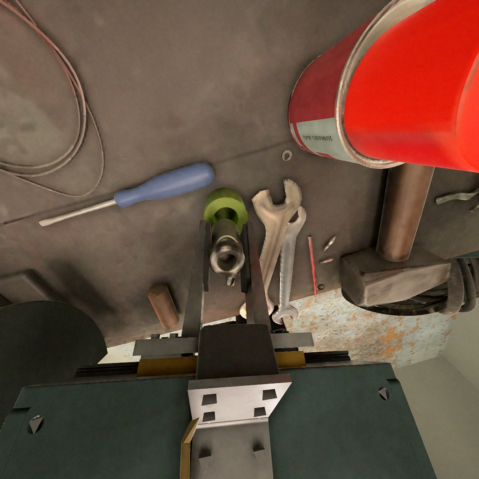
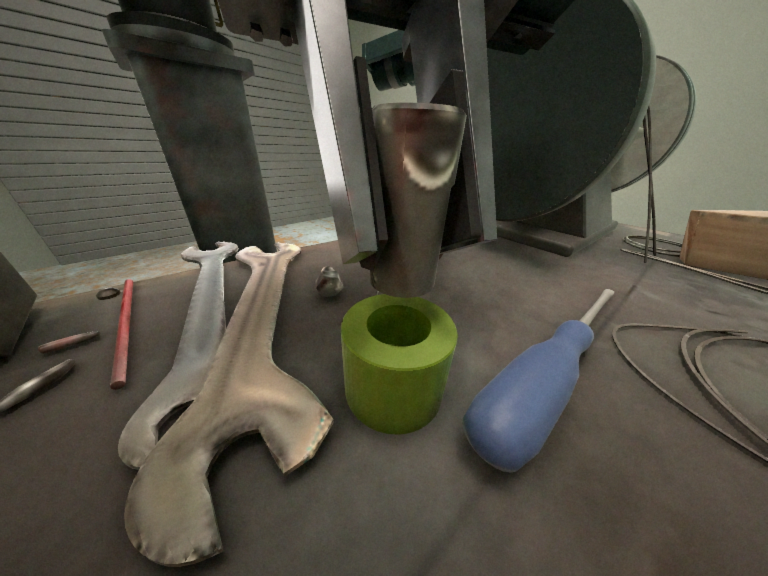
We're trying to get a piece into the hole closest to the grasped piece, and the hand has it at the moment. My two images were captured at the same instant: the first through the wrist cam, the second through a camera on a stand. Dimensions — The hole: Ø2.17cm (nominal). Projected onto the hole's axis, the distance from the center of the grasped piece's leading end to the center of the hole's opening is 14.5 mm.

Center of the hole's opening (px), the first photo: (225, 219)
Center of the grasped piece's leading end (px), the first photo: (224, 230)
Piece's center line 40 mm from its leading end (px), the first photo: (227, 258)
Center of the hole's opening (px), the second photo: (398, 323)
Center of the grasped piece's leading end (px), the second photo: (401, 280)
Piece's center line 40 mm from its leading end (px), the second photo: (415, 130)
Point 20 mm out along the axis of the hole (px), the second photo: (403, 269)
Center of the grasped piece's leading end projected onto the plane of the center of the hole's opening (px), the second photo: (398, 316)
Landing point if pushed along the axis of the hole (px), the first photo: (224, 222)

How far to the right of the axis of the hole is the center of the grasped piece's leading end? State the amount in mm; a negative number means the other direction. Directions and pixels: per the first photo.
-1.9

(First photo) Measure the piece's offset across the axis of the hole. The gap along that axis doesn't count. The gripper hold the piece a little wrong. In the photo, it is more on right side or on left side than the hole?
Left side

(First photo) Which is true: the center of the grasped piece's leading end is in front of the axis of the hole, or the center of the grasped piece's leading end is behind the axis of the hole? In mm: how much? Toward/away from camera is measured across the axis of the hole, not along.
Behind, 3.3 mm

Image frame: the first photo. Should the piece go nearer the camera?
Yes
